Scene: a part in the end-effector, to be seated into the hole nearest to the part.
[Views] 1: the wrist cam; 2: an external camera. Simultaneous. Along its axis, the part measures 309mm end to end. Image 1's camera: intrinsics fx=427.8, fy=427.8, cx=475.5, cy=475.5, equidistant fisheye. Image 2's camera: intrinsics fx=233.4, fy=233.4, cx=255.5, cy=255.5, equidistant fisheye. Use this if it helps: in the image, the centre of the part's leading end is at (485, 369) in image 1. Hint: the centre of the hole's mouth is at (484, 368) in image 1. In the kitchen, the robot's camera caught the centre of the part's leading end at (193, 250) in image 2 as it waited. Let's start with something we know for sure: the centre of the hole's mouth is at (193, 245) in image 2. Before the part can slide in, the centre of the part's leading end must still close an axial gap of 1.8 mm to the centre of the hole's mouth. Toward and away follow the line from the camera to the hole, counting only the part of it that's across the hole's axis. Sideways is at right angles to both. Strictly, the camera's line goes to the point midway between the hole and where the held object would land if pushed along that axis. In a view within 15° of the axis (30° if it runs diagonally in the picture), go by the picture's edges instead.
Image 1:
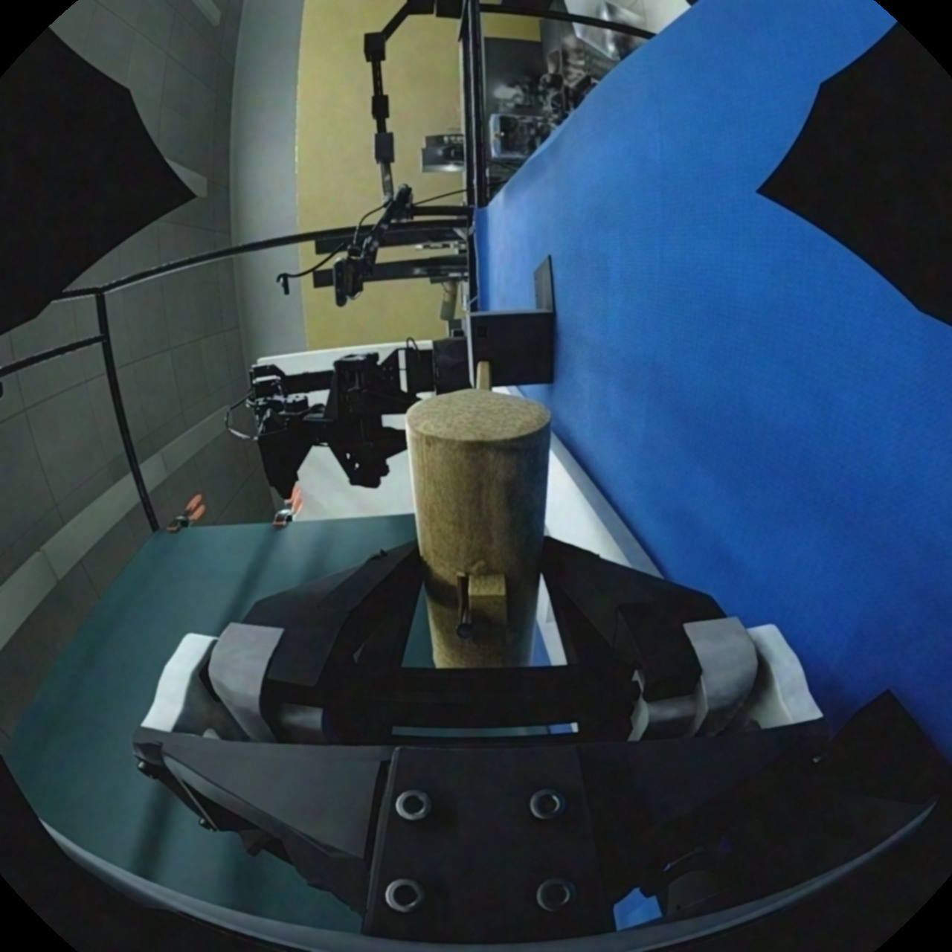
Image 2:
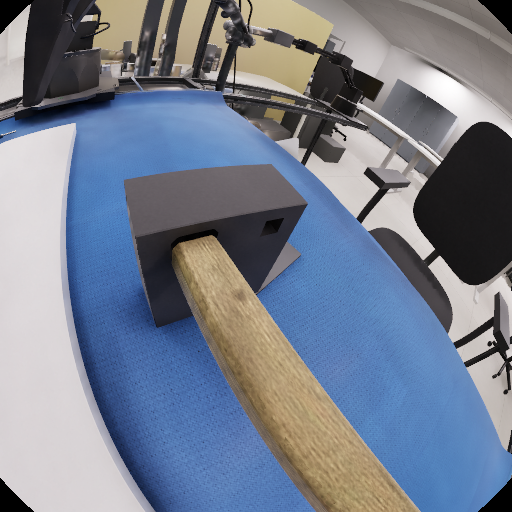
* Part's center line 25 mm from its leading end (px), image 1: (485, 376)
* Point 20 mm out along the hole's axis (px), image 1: (487, 373)
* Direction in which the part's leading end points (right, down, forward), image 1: [0.02, -0.48, 0.88]
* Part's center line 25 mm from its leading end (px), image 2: (224, 305)
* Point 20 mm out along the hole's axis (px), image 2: (216, 291)
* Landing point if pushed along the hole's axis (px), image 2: (191, 246)
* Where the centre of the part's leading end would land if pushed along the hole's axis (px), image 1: (484, 369)

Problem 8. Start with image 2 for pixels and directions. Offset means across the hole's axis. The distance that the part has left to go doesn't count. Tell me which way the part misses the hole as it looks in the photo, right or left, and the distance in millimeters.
Left, 0.8 millimeters

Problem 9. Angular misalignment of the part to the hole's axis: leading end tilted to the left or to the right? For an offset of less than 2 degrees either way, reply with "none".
Left

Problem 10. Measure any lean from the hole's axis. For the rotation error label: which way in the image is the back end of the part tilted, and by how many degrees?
Right, 3°

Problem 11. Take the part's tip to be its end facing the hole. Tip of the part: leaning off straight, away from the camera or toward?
Away

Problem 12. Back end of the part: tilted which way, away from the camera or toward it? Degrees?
Toward the camera, 8°

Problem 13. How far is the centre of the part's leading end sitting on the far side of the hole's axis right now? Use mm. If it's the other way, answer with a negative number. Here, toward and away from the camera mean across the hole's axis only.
-0.1
